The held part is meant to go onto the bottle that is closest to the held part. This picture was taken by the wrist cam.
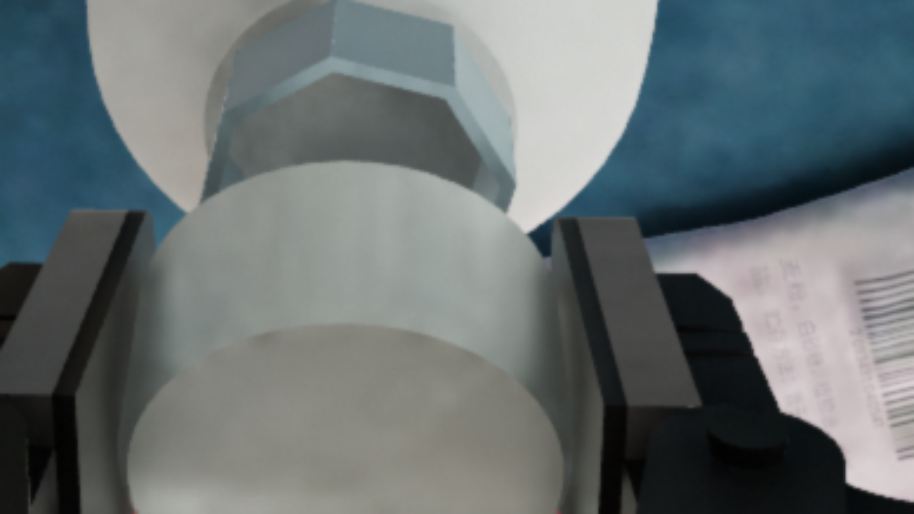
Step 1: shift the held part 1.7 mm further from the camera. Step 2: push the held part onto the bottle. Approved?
Not yet. That move goes the wrong way. Swing the held part's rear end 2° to the left and 11° nearer to the camera, pivoting on its leading end. Shift the held part 1.7 mm nearer to the camera. Then slide it straight on.
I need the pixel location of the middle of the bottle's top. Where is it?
(355, 202)
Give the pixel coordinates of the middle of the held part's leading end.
(347, 323)
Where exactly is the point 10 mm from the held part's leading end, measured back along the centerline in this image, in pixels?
(346, 410)
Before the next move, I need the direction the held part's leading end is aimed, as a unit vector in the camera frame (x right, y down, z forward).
[0.02, -0.60, 0.80]
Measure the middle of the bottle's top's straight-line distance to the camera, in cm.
16.7 cm
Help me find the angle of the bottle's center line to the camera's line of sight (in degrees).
30
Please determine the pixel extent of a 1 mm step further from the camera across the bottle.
9.2
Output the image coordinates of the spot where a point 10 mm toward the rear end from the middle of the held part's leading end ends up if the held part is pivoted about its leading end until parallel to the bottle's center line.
(342, 392)
